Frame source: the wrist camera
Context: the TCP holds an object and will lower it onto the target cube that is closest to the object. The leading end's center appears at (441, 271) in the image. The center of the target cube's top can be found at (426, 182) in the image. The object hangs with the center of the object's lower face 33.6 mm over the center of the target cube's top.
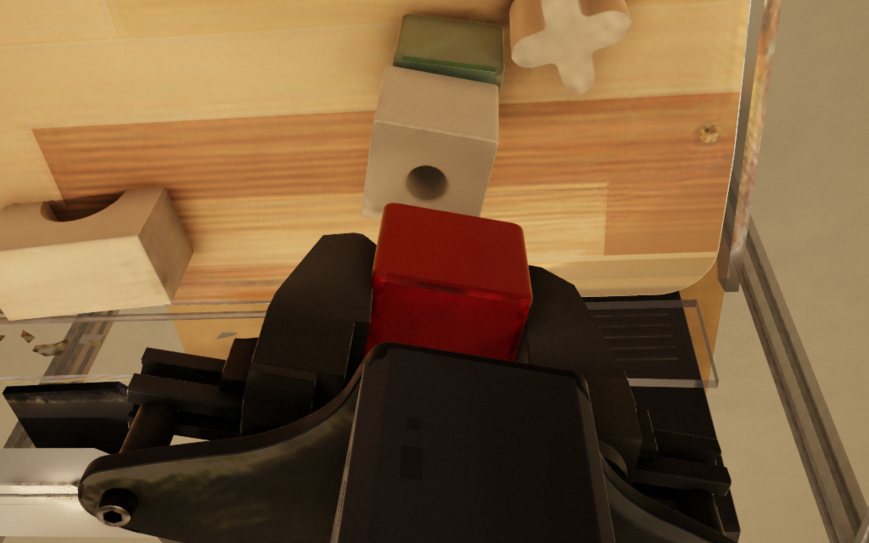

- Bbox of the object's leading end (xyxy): [364, 198, 523, 337]
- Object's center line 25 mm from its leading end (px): (439, 340)
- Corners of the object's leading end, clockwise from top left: (385, 198), (523, 222), (490, 337), (364, 316)
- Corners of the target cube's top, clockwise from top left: (372, 119), (500, 141), (475, 238), (359, 219)
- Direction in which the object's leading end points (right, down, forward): [0.02, -0.53, 0.85]
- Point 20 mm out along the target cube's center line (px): (421, 231)
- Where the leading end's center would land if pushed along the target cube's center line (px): (447, 183)
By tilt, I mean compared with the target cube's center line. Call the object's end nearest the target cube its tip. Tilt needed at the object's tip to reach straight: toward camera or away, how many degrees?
Toward, 8°
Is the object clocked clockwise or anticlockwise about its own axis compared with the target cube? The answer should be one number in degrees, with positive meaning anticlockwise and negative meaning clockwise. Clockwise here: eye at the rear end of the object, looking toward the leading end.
-1
